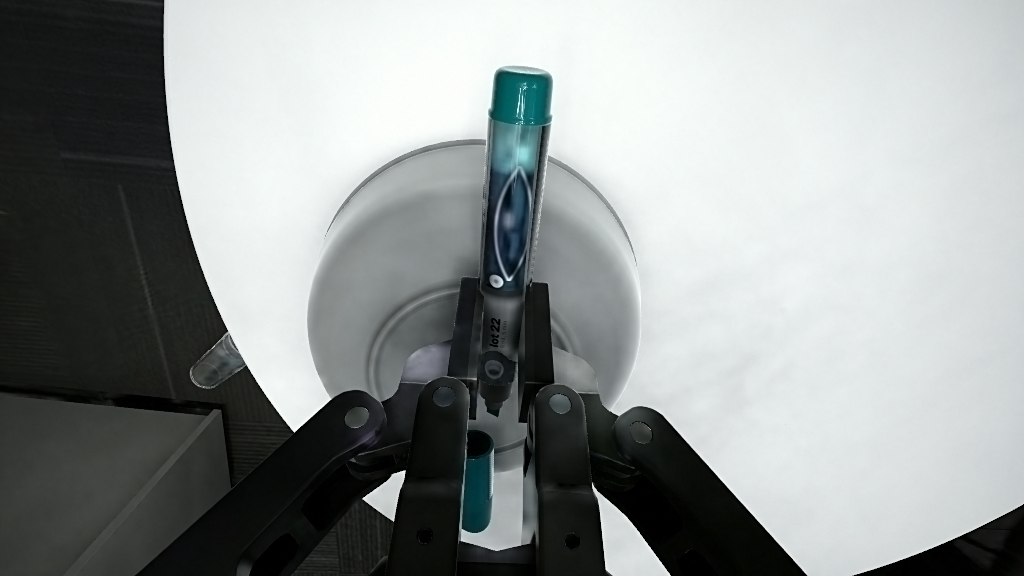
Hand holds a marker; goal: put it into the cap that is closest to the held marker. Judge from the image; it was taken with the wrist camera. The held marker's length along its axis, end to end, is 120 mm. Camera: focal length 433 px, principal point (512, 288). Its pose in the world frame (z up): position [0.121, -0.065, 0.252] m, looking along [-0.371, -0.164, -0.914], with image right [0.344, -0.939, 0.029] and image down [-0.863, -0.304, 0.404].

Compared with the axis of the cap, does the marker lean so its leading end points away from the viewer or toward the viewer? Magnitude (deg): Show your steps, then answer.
Leading end at (495, 413)
50 mm back along its center line: (504, 311)
If it were straight, that would be at (505, 294)
The difference has a component of 13.6 px toward the viewer
At about 1.27 px/mm, that's 13.6 / 1.27 = 10.7 mm
Its tail end leans asin(10.7 / 50) = 12° that way, so its leading end points away from the viewer
=> 12 degrees away
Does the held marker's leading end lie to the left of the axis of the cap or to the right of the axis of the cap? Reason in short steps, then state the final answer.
Leading end at (495, 413), cap at (473, 443)
Gap along the axis ≈ 15.7 mm
Pushed straight in, it lands at (492, 445)
Its miss has a component of 18.8 px to the right
Scale that way ≈ 2.51 px/mm
Offset = 18.8 / 2.51 = 7.5 mm
=> right
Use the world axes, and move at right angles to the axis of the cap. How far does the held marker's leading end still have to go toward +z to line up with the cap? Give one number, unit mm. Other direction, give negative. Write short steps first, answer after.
Move to the right ≈ -7.5 mm, along [0.26, -0.96, 0.02]
Move away from the viewer ≈ 0.2 mm, along [-0.01, -0.03, -1.00]
z: -7.5 × 0.02 + 0.2 × -1.0 = -0.4 mm
=> -0.4
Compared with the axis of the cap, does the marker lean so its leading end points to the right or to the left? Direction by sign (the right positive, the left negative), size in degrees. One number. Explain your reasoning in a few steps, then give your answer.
Leading end at (495, 413)
50 mm back along its center line: (504, 311)
If it were straight, that would be at (505, 294)
The difference has a component of 0.1 px to the right
At about 3.04 px/mm, that's 0.1 / 3.04 = 0.0 mm
Its tail end leans asin(0.0 / 50) = 0° that way
=> 0
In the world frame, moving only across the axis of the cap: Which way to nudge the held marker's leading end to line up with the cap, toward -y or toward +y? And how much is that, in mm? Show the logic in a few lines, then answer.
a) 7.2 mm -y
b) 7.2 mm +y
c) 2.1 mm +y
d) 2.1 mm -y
Move to the right ≈ -7.5 mm, along [0.26, -0.96, 0.02]
Move away from the viewer ≈ 0.2 mm, along [-0.01, -0.03, -1.00]
y: -7.5 × -0.96 + 0.2 × -0.03 = 7.2 mm
=> b
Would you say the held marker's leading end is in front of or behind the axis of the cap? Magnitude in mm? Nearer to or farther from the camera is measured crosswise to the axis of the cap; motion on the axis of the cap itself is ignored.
0.2 mm in front
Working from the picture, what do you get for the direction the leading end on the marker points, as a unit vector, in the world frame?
[-0.94, -0.26, -0.20]
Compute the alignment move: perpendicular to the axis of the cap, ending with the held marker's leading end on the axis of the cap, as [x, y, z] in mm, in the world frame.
[-2.0, 7.2, -0.4]
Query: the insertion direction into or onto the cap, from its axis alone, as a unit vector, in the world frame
[-0.96, -0.26, 0.02]
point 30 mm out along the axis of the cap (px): (477, 380)
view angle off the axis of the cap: 47 degrees
